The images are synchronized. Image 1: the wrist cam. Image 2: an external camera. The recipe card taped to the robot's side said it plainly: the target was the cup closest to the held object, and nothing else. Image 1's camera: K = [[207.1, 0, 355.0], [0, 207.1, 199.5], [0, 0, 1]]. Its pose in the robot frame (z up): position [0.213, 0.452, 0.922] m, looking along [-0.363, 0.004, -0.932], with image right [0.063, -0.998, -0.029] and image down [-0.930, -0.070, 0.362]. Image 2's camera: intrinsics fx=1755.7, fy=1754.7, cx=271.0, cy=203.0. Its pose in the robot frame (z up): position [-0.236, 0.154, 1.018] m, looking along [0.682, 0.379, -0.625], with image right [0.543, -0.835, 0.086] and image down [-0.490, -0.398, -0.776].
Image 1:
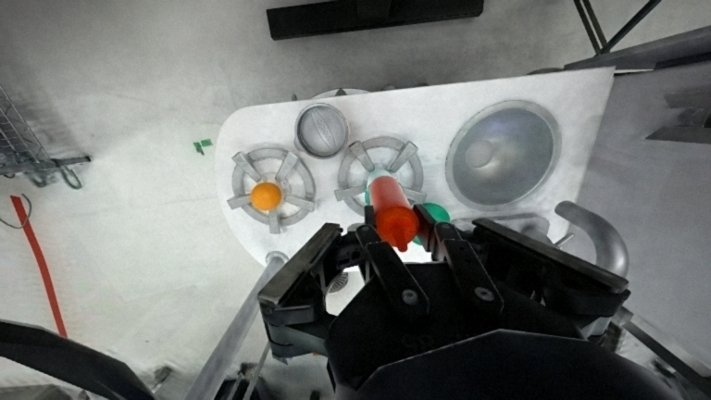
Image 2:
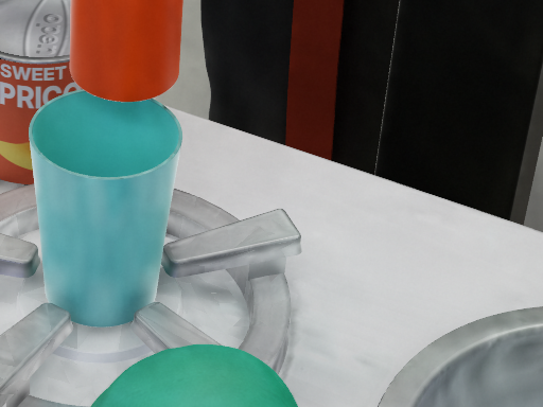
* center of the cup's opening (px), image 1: [384, 196]
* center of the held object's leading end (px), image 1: [384, 190]
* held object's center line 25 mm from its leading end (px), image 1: [386, 198]
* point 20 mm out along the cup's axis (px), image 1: [386, 203]
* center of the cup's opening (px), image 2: [106, 131]
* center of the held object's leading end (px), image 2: [124, 70]
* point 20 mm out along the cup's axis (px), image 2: [107, 80]
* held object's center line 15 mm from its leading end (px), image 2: [125, 31]
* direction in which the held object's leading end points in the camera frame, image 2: [-0.08, 0.77, 0.64]
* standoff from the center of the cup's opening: 14.7 mm
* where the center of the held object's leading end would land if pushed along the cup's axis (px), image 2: [122, 108]
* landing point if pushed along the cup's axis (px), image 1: [383, 186]
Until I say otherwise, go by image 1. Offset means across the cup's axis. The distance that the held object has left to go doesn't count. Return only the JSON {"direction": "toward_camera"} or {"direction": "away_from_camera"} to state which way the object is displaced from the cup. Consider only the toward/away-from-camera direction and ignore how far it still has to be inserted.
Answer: {"direction": "toward_camera"}
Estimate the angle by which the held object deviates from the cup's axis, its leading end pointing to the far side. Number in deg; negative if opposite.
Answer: -1
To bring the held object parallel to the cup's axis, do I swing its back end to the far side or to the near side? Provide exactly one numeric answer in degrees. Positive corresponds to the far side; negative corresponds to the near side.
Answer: -1
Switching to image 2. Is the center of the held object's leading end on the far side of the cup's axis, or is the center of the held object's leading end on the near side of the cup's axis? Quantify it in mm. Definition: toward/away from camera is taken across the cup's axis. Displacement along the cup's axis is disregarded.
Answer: 12.9 mm to the far side
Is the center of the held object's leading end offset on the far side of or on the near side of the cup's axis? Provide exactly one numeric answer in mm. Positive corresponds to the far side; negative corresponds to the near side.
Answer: 12.9
